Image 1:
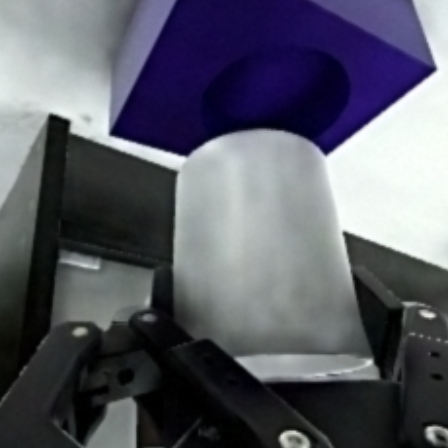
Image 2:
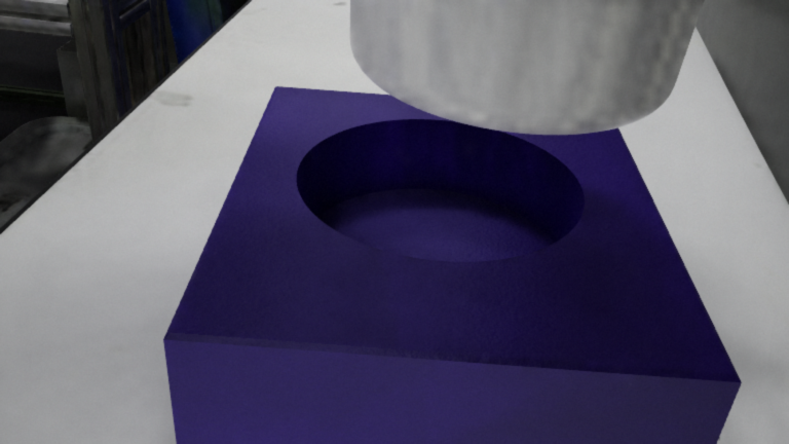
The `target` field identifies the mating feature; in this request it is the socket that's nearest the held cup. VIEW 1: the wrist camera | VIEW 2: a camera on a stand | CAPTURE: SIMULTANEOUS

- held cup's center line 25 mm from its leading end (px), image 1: (254, 224)
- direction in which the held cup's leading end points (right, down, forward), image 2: [-0.09, 0.84, 0.54]
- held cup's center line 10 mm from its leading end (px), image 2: (514, 24)
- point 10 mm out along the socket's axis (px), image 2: (444, 140)
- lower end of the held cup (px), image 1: (250, 172)
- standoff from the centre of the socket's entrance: 30 mm
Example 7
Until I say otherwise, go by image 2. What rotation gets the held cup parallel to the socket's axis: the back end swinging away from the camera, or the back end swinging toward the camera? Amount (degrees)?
0°
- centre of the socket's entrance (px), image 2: (440, 179)
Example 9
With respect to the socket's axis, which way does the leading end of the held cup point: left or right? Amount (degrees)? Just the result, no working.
1° left
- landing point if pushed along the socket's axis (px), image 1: (244, 117)
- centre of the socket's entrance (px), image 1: (273, 108)
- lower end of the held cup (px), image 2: (506, 73)
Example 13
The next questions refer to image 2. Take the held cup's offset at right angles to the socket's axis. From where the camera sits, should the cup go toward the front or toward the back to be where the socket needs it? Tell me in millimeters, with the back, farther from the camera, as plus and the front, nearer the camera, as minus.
+8 mm
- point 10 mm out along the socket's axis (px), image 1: (275, 126)
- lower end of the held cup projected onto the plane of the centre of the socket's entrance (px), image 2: (487, 201)
